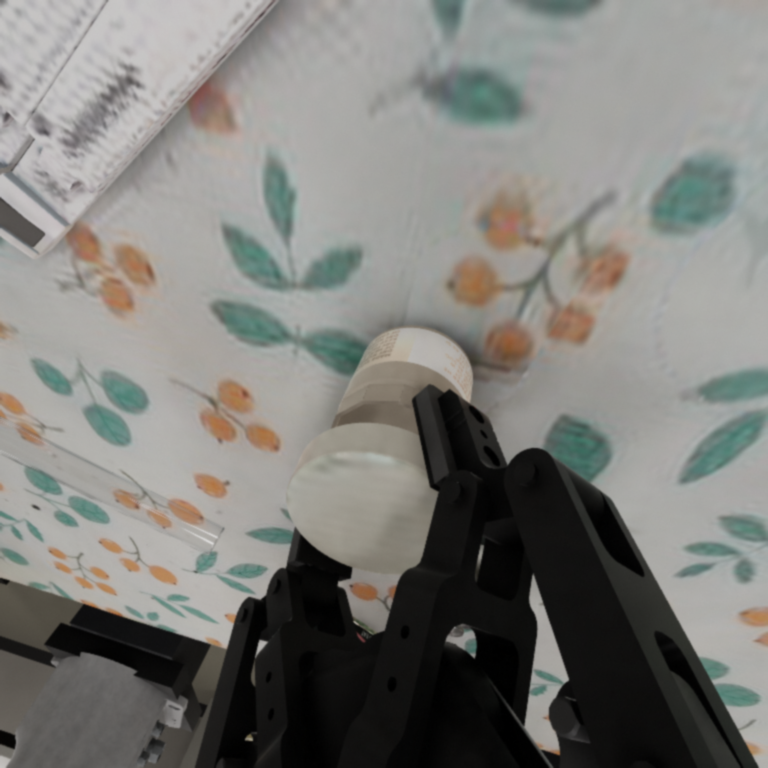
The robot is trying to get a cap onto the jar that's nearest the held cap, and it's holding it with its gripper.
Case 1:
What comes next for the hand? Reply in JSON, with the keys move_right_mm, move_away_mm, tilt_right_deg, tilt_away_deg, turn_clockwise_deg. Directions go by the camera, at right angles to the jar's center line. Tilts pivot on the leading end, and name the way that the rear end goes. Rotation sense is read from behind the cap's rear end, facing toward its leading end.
{"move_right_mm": 0.5, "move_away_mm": 1.9, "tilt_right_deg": -2, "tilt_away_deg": 4, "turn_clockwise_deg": 0}

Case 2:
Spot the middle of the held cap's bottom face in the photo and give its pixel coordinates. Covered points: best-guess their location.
(380, 489)

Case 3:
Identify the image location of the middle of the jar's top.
(392, 452)

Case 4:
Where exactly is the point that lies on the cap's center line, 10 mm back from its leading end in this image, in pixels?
(373, 513)

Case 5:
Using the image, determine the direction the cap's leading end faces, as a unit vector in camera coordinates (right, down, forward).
[0.19, -0.56, 0.81]

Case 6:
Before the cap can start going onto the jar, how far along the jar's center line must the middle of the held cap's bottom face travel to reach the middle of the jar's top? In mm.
18 mm

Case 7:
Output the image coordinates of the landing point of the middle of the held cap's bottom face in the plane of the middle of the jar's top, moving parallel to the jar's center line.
(392, 448)

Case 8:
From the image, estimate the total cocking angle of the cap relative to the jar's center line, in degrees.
4°
